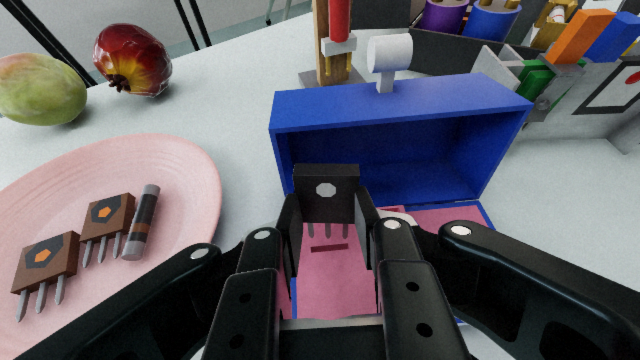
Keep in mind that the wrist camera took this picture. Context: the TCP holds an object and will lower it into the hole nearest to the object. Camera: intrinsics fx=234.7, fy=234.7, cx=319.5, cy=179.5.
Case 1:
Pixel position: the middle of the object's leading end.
[328, 238]

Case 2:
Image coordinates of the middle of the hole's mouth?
[329, 247]

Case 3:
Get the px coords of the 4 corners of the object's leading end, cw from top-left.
[310, 236], [346, 237], [346, 240], [310, 238]

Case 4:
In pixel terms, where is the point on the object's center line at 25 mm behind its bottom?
[327, 211]

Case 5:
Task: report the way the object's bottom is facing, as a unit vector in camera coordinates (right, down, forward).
[0.04, 0.75, 0.67]

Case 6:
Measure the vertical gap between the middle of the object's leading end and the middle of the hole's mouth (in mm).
13.0

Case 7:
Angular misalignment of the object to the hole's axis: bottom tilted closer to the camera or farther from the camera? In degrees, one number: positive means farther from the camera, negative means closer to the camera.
-11

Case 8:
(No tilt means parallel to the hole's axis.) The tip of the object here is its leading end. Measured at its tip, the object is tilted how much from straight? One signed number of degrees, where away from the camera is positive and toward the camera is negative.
-11°

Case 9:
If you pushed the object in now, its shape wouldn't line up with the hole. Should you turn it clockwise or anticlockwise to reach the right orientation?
Turn it anticlockwise.

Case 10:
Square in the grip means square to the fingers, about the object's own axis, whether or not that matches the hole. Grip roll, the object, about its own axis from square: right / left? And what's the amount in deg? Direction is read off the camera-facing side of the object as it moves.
6° left

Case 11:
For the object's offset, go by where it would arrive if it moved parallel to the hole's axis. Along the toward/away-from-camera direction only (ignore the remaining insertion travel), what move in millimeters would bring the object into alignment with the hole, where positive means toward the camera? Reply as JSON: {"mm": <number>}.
{"mm": 1.2}

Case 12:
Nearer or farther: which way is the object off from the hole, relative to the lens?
Farther

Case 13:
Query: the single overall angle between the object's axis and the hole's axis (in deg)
11
